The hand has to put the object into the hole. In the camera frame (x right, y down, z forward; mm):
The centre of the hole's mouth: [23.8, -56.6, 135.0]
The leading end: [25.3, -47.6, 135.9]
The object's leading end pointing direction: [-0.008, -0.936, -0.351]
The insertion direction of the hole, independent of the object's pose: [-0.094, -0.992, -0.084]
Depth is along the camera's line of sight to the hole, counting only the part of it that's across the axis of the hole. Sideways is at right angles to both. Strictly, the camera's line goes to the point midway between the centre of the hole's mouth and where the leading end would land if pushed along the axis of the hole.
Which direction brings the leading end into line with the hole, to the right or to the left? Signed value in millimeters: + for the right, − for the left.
-0.6
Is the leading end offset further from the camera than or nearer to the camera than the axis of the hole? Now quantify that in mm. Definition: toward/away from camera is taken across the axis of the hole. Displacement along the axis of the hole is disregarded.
0.3 mm further
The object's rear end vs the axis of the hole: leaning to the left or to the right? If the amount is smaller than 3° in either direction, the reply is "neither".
left
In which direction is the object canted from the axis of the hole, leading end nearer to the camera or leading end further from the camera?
nearer
